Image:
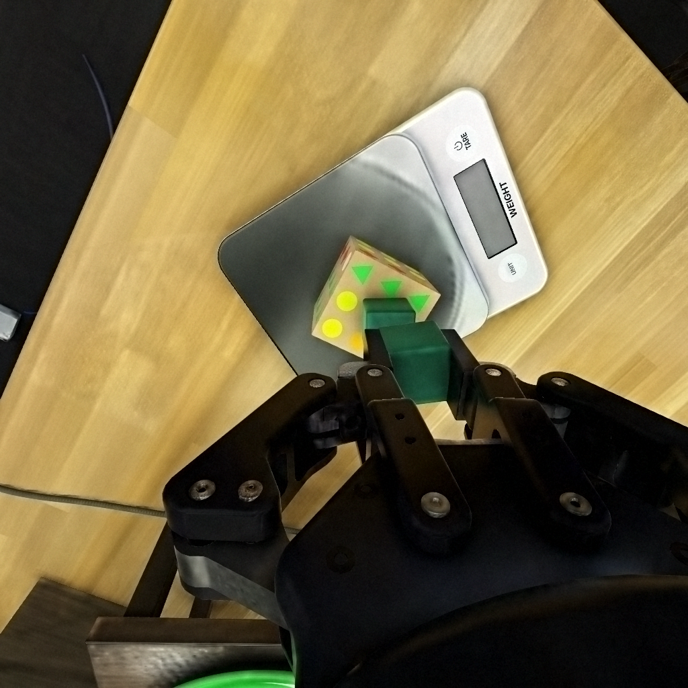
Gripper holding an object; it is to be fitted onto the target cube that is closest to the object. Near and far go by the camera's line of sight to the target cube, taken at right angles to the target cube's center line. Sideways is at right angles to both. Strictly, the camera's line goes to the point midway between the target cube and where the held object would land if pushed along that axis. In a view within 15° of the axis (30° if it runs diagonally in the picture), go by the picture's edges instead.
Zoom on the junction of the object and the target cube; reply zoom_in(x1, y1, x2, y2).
zoom_in(320, 250, 470, 400)
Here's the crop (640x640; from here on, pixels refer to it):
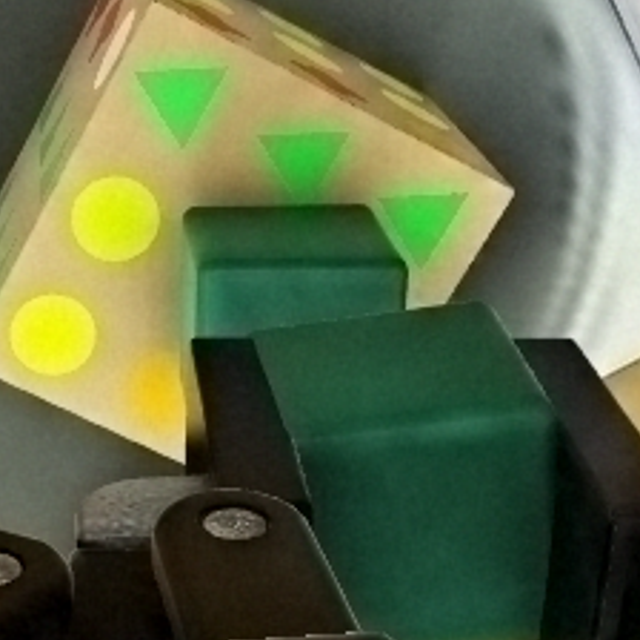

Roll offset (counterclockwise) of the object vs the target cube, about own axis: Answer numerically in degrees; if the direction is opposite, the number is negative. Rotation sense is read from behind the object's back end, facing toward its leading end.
8

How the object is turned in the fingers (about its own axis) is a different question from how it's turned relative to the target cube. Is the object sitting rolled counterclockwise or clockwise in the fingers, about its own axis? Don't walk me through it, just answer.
Counterclockwise

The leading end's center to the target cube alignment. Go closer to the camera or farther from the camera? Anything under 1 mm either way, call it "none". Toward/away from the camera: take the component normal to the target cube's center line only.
Farther

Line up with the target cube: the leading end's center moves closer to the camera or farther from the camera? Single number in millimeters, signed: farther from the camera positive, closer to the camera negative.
4

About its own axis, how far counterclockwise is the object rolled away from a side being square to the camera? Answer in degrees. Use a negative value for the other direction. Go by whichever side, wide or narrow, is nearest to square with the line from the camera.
-15

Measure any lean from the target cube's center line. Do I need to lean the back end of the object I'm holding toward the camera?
Yes.
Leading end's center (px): (371, 422)
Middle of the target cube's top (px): (300, 364)
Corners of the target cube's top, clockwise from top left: (199, 266), (411, 263), (396, 456), (195, 459)
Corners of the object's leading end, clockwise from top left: (236, 326), (490, 292), (498, 513), (260, 544)
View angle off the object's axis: 28 deg
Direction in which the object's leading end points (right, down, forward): [-0.02, -0.43, 0.90]

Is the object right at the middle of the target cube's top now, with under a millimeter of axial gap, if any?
No
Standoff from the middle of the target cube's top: 31 mm
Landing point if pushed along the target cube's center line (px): (324, 317)
